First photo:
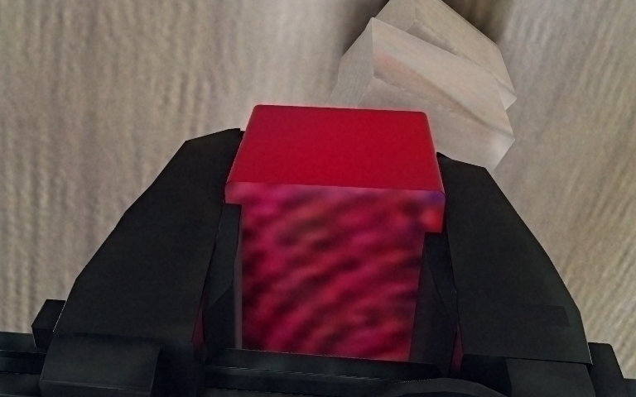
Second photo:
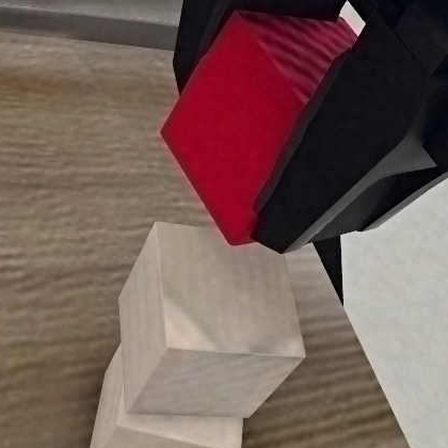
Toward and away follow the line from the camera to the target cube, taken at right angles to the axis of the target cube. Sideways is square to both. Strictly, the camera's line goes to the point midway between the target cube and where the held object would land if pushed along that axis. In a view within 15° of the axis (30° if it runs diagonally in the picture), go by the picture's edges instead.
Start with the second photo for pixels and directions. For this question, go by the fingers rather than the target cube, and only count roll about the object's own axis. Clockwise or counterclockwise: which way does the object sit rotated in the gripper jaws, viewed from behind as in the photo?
Counterclockwise
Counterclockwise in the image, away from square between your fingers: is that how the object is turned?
Yes
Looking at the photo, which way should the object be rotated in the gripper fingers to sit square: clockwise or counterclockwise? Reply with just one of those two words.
clockwise
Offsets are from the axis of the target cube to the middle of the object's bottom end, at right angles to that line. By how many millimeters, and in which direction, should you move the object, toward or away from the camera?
12.2 mm toward the camera
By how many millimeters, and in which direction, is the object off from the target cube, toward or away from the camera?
12.2 mm away from the camera
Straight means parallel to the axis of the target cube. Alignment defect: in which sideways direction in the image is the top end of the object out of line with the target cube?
Right
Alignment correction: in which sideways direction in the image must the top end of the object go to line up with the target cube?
Left
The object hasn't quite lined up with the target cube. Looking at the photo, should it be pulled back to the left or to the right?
It should be pulled back to the right.
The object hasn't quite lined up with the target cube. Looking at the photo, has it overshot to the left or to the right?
It has overshot to the left.
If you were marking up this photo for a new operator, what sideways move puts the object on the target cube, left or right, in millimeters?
Right, 8.2 mm
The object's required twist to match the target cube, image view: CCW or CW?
CW
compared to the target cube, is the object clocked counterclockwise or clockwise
counterclockwise
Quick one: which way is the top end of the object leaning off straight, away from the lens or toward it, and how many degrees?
Away from the lens, 5°
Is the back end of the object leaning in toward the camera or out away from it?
away
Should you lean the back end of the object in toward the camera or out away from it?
toward
